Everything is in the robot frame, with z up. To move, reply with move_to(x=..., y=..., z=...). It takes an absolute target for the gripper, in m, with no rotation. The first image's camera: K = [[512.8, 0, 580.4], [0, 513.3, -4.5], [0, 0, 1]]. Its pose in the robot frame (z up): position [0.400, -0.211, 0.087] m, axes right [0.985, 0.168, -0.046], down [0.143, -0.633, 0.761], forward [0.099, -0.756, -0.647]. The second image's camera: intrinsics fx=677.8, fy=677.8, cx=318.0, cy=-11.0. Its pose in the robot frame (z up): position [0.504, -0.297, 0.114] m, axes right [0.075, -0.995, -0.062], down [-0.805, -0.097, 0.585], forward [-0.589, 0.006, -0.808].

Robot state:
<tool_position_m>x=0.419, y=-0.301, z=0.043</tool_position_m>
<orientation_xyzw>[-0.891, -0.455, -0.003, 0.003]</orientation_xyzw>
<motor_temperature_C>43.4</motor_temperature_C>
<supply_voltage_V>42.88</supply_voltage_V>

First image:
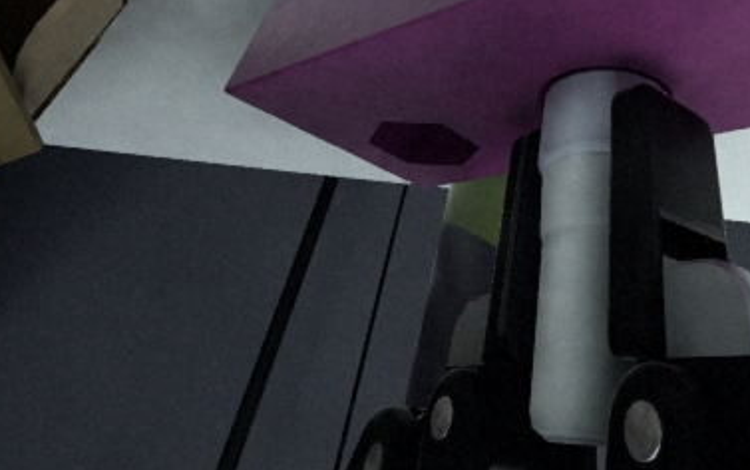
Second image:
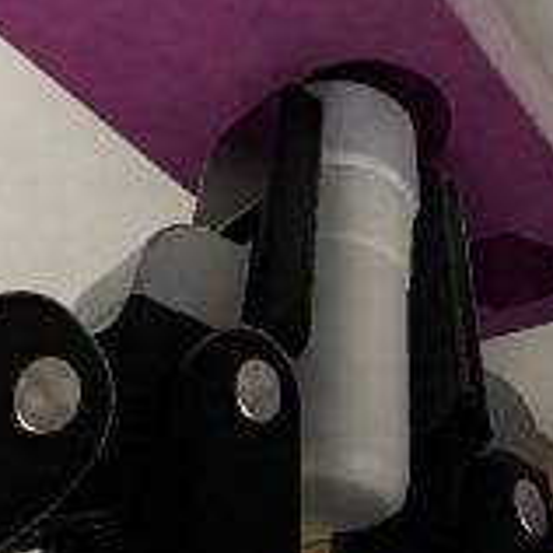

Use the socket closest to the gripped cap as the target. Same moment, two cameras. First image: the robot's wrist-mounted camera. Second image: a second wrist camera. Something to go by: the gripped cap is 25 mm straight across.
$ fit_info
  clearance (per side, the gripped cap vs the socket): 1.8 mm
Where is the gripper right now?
x=0.419, y=-0.301, z=0.043
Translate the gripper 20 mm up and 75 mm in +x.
move_to(x=0.494, y=-0.301, z=0.063)
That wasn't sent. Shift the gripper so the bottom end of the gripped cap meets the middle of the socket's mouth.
move_to(x=0.419, y=-0.306, z=0.040)
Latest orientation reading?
[-0.891, -0.455, -0.003, 0.003]
